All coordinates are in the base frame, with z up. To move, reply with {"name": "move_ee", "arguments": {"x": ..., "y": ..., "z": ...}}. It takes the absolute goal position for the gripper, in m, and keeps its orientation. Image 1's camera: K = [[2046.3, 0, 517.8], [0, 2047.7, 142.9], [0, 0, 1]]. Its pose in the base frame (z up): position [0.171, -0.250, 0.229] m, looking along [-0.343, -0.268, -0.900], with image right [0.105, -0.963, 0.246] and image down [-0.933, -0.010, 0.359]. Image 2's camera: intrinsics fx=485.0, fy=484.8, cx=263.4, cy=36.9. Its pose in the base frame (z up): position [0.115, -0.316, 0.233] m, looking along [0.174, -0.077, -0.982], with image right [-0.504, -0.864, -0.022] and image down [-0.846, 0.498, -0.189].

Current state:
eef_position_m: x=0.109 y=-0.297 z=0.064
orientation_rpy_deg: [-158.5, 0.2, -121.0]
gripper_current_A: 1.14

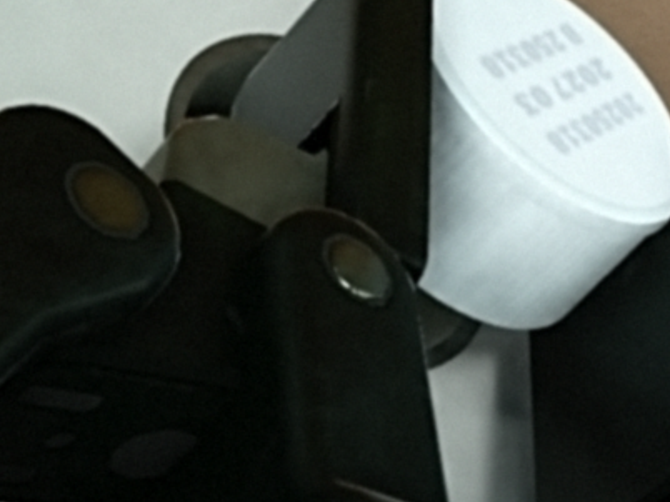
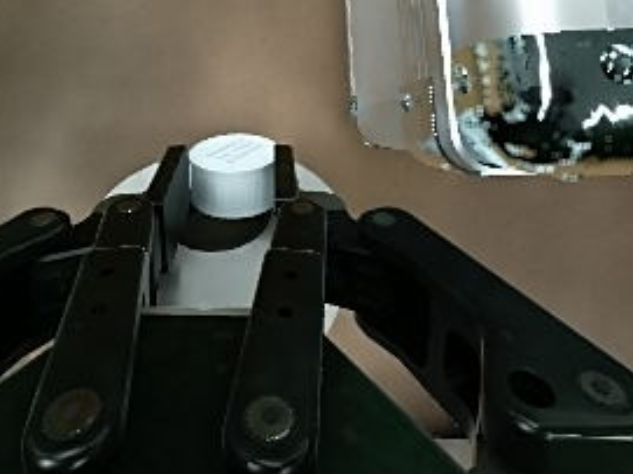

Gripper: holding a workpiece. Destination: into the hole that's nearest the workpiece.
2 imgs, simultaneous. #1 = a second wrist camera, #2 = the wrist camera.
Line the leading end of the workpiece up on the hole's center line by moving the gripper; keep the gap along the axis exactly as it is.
{"name": "move_ee", "arguments": {"x": 0.113, "y": -0.292, "z": 0.063}}

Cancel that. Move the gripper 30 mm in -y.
{"name": "move_ee", "arguments": {"x": 0.109, "y": -0.327, "z": 0.064}}
